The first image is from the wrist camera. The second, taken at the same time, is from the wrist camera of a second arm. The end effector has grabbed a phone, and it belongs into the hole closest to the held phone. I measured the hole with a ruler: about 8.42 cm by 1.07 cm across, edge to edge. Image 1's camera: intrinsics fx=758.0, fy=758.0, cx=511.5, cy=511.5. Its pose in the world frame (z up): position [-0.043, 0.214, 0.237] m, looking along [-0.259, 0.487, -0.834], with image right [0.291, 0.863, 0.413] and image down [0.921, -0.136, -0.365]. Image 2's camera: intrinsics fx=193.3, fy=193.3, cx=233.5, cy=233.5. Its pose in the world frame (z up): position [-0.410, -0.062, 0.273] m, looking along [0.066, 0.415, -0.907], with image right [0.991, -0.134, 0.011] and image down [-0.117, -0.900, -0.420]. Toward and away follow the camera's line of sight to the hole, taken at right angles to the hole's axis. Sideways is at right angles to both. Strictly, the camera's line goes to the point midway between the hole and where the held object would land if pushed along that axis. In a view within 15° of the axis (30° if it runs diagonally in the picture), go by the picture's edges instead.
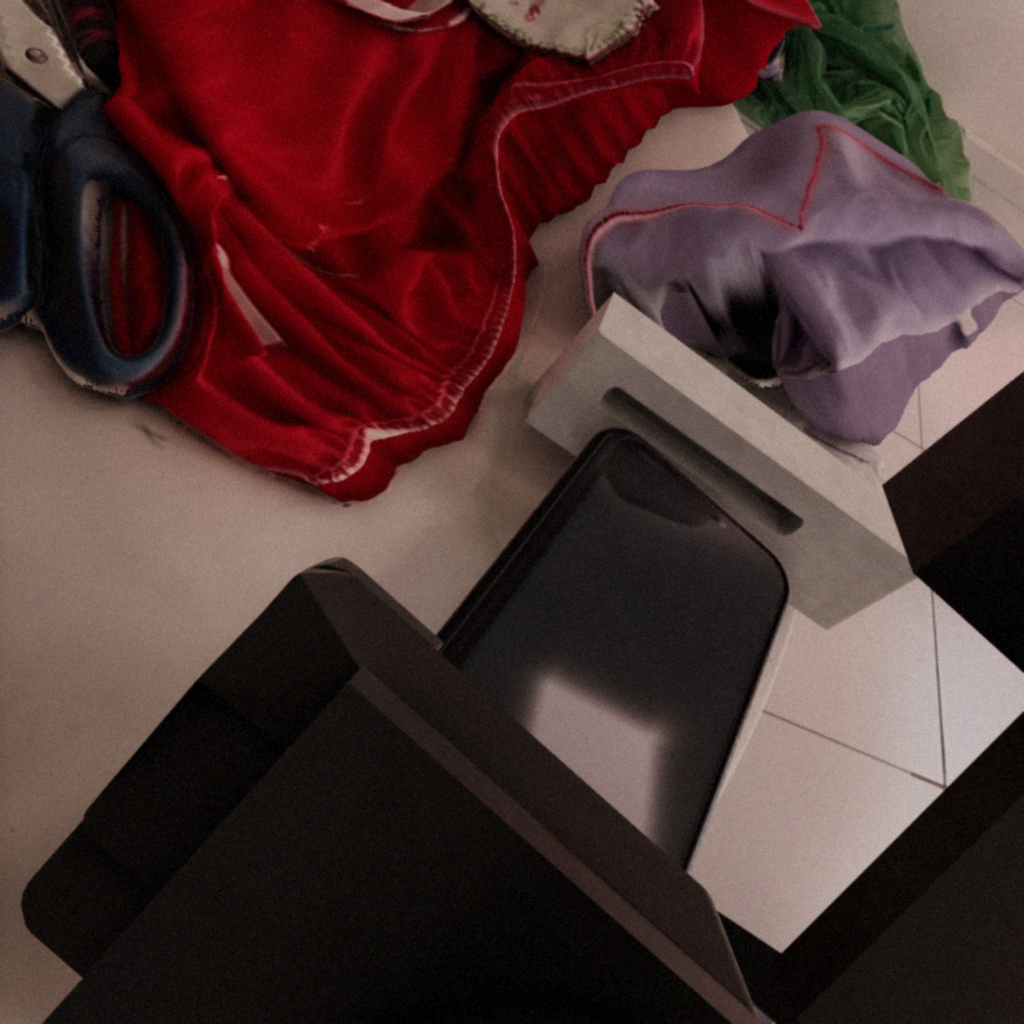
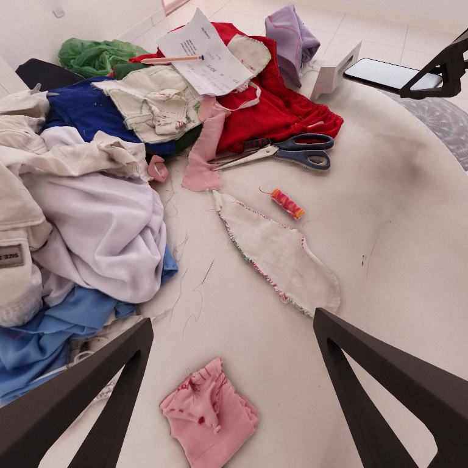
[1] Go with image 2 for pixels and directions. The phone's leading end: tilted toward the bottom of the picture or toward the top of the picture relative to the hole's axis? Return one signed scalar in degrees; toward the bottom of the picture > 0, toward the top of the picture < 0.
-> -11
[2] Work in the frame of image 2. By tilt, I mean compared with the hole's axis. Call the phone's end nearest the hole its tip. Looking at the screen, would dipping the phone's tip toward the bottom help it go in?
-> Yes
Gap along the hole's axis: 11.5 mm
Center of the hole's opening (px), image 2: (345, 65)
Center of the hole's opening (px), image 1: (702, 464)
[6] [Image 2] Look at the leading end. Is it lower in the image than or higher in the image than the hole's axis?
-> Lower
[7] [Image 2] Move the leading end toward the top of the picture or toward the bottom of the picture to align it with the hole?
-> Up
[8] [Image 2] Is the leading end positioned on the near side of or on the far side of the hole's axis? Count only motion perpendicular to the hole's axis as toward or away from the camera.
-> Far side
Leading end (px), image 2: (351, 67)
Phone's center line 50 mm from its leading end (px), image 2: (374, 73)
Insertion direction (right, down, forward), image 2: [-0.78, -0.41, 0.48]
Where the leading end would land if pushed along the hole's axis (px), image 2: (345, 67)
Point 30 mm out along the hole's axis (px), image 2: (360, 65)
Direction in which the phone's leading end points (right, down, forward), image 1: [0.48, -0.58, 0.66]
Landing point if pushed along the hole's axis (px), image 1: (704, 477)
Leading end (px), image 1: (701, 497)
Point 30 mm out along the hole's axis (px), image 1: (694, 520)
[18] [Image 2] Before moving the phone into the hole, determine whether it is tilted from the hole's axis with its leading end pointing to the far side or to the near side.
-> Far side
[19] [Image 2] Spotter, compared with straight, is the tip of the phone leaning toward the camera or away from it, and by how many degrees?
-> Away from the camera, 8°
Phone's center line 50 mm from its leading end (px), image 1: (647, 595)
